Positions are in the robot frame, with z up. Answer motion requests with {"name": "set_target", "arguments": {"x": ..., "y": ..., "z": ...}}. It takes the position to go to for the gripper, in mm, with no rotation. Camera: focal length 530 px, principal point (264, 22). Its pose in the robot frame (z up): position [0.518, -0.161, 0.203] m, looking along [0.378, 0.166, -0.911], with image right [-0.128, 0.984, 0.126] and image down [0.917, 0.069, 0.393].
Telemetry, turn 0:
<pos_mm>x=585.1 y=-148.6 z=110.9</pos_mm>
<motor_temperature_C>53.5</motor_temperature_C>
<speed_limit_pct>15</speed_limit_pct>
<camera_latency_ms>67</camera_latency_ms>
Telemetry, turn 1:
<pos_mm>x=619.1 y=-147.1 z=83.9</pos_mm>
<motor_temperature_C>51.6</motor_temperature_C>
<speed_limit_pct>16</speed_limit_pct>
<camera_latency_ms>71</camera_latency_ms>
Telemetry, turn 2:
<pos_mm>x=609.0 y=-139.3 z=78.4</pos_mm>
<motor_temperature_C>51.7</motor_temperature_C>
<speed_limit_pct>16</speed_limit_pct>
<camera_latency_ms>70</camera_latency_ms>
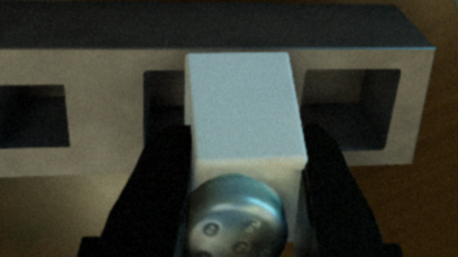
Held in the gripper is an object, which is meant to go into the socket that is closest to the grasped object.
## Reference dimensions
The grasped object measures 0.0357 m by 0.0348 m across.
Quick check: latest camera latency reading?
70 ms
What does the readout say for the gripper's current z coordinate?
78.4 mm
